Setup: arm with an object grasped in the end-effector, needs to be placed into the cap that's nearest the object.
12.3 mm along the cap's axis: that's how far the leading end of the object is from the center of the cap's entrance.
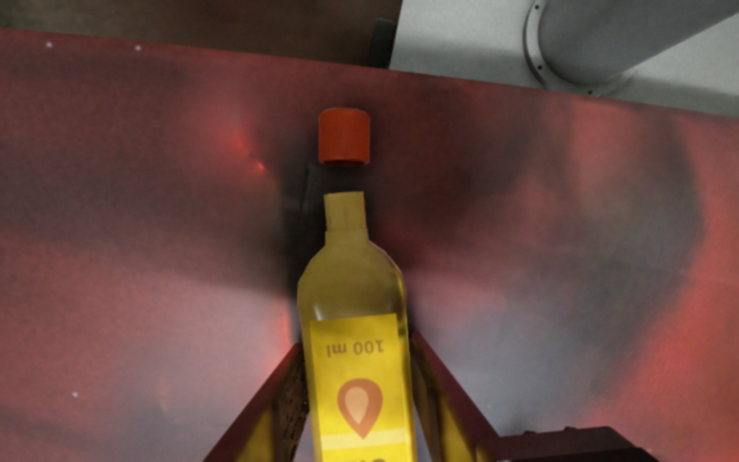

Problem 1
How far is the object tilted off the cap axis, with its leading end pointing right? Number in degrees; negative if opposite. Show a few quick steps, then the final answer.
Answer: Leading end at (343, 193)
50 mm back along its center line: (354, 314)
If it were straight, that would be at (343, 314)
The difference has a component of 11.2 px right
At about 2.42 px/mm, that's 11.2 / 2.42 = 4.6 mm
Its tail end leans asin(4.6 / 50) = 5° that way, so its leading end points left
So: -5
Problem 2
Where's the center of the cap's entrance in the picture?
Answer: (344, 163)
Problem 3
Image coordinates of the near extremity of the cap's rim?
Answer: (344, 159)
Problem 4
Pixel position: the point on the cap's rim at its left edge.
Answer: (322, 162)
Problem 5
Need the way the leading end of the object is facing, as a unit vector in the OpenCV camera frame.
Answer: [-0.08, -0.99, -0.07]
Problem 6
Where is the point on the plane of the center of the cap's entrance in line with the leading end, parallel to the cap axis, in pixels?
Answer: (343, 162)
